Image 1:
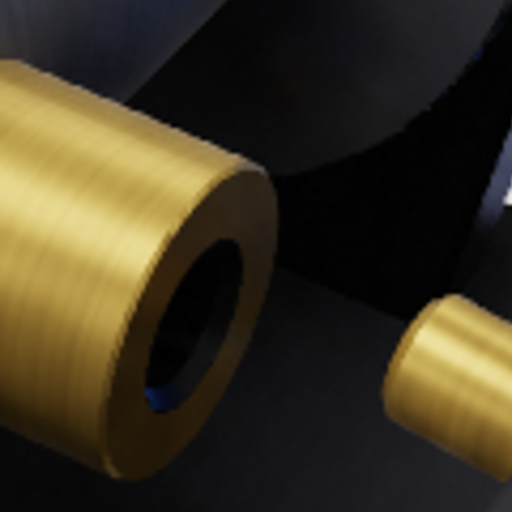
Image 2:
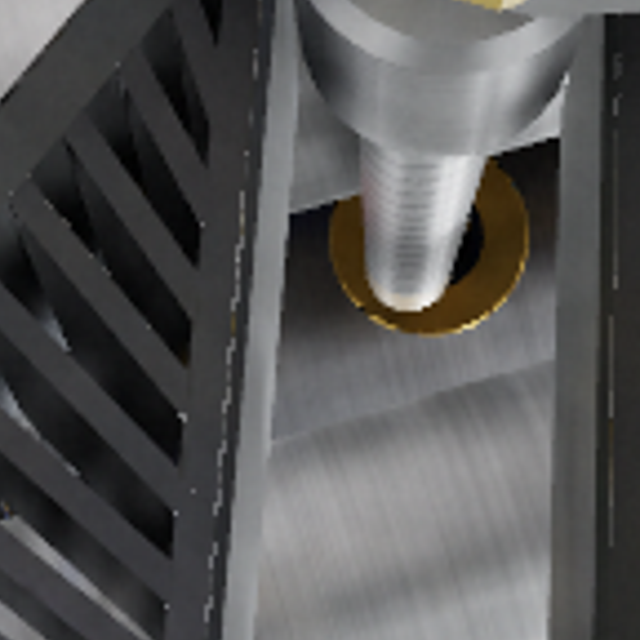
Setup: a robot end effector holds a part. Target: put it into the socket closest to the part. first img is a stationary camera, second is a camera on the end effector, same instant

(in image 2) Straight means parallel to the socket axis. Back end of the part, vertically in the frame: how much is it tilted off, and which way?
5°, up

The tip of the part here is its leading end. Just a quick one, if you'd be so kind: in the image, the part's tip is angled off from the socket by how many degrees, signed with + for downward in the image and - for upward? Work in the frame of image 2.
+5°

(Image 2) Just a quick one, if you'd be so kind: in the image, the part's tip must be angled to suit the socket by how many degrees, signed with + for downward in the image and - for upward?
-5°

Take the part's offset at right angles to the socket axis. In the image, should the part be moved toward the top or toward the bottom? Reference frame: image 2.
Top

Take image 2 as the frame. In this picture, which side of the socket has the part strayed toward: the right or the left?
It has strayed toward the left.

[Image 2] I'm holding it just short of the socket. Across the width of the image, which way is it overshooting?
To the left.

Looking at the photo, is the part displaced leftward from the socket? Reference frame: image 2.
Yes
